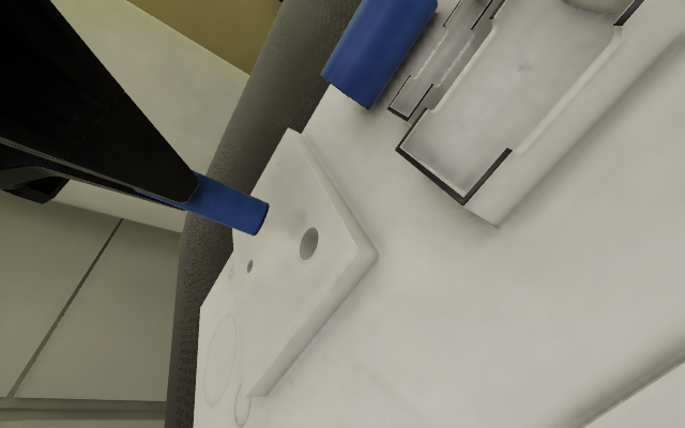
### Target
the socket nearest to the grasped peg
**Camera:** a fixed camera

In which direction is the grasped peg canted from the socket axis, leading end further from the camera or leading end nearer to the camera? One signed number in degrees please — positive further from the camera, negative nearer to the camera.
-12.2
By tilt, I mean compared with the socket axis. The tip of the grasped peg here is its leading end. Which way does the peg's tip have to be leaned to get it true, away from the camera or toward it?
Away
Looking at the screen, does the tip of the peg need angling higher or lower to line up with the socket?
Higher
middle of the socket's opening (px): (308, 243)
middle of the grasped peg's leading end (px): (262, 220)
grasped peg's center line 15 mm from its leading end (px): (229, 206)
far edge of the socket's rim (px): (300, 240)
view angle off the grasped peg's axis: 82.7°
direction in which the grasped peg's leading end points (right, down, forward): [0.85, 0.39, 0.36]
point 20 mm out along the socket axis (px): (272, 232)
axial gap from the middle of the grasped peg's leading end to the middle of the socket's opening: 27.2 mm
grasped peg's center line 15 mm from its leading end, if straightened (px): (229, 209)
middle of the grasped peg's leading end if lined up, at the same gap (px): (258, 228)
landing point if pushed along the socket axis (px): (312, 236)
